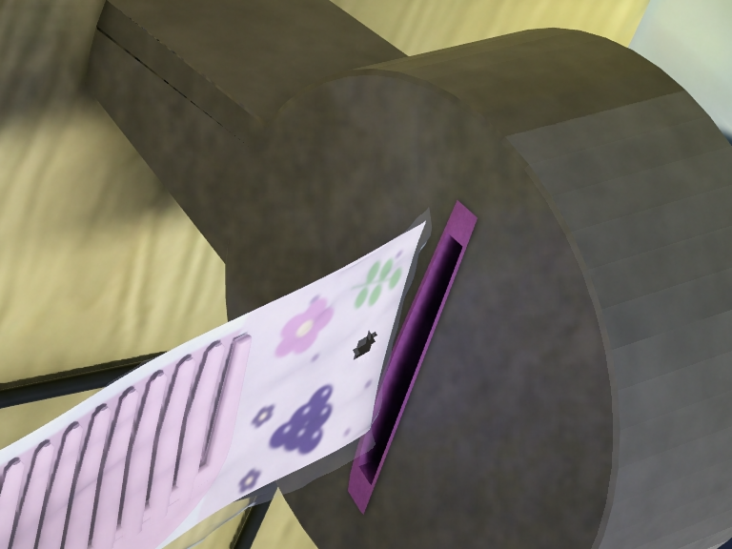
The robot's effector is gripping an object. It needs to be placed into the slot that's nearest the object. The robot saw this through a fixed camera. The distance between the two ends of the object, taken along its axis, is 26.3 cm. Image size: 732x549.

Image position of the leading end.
(401,328)
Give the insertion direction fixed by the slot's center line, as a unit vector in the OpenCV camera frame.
[0.75, -0.22, 0.62]
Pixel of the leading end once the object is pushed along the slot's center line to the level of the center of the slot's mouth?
(413,324)
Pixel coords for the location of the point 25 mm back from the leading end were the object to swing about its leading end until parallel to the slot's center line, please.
(307,357)
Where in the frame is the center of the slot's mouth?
(405,359)
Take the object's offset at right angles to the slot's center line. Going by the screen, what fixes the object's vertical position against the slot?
Bring it lower
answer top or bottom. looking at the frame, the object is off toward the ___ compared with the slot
top
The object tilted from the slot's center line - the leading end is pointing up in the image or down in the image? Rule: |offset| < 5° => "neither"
up
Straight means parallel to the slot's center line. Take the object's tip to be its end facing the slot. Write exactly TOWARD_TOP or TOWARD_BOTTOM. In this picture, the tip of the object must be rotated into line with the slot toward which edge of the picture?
TOWARD_BOTTOM
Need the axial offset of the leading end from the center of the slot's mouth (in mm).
3.2
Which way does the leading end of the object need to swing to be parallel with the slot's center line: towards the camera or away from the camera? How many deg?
1° towards
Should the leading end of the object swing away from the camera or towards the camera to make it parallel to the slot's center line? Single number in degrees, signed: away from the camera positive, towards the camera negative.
-1
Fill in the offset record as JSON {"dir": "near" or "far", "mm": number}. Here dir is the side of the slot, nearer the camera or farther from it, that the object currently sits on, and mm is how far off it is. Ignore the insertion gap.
{"dir": "near", "mm": 6.0}
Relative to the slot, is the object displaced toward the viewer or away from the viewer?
Toward the viewer
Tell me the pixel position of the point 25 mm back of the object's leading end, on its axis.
(317,377)
